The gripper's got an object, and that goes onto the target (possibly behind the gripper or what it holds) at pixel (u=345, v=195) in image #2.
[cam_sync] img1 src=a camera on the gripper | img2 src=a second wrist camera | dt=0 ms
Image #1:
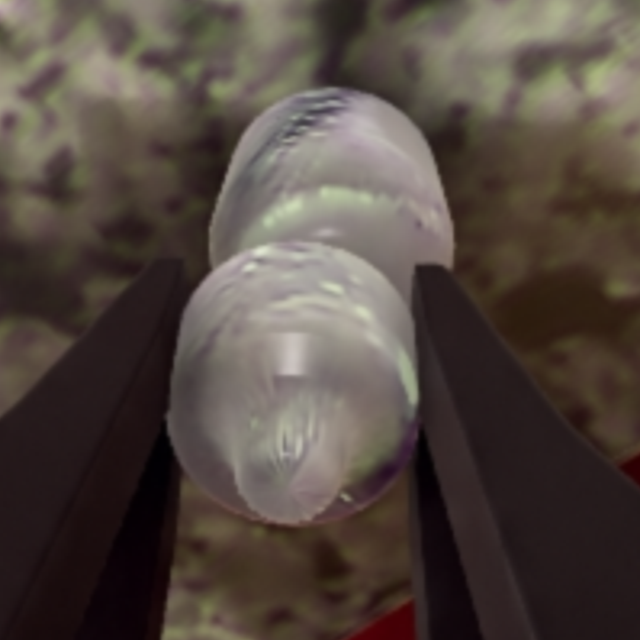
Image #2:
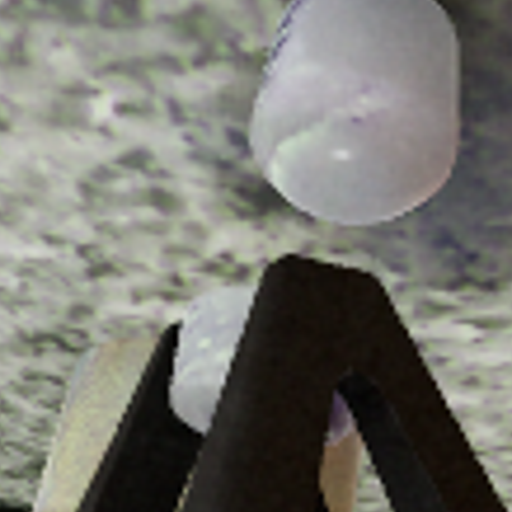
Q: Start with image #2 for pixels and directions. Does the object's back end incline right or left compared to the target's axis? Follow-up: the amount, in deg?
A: 1° right
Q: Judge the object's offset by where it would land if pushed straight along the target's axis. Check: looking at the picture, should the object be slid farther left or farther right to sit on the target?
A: Farther right
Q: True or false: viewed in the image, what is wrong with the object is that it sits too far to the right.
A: False
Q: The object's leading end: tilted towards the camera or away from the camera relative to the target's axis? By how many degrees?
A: 1° towards
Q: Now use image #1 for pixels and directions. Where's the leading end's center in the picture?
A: (297, 343)
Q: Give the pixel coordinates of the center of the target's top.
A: (330, 287)
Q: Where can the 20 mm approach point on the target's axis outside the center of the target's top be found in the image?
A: (327, 386)
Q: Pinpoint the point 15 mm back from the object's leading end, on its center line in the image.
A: (290, 441)
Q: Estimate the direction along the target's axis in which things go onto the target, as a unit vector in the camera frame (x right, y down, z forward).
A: [0.03, -0.35, 0.94]
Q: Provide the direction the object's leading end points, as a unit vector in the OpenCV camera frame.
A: [0.03, -0.37, 0.93]
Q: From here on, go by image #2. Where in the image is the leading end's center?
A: (275, 325)
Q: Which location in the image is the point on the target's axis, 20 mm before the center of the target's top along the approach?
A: (327, 324)
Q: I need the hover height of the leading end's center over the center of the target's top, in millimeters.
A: 21.5
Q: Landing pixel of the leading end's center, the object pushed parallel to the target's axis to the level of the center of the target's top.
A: (300, 187)
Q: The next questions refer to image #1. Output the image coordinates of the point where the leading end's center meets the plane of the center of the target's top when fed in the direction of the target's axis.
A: (305, 242)
